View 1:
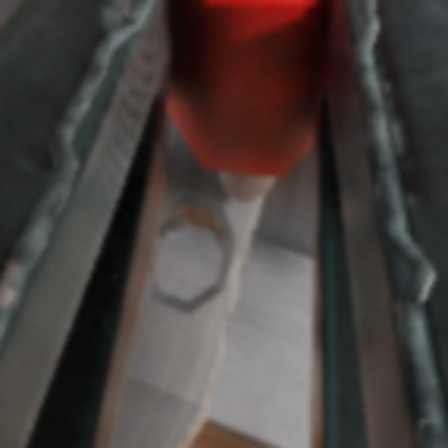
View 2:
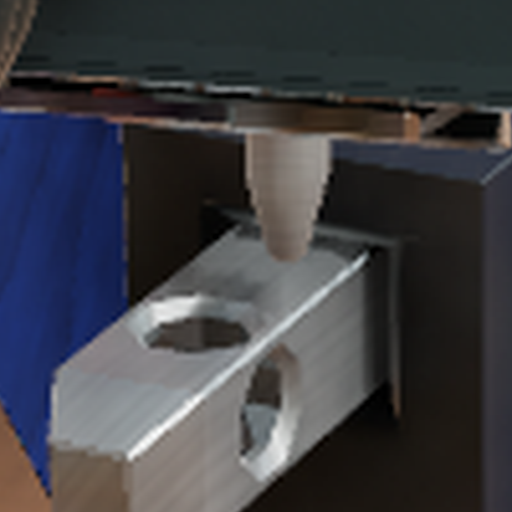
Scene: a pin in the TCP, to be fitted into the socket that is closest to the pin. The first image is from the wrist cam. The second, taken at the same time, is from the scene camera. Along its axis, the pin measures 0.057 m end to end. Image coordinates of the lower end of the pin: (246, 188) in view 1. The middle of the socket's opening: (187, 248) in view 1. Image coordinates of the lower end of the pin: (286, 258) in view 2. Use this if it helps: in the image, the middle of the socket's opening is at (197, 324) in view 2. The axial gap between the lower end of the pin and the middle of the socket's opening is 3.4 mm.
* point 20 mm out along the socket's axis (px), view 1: (183, 198)
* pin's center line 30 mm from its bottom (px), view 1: (254, 56)
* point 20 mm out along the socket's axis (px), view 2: (189, 47)
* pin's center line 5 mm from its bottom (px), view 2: (286, 187)
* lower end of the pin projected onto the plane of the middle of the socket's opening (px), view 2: (287, 305)
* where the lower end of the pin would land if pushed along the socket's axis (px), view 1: (245, 197)
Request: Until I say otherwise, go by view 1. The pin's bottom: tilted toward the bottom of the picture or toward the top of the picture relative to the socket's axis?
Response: down
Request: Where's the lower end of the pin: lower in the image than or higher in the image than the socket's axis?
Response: higher
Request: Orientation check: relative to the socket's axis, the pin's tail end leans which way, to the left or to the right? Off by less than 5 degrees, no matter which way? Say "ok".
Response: ok
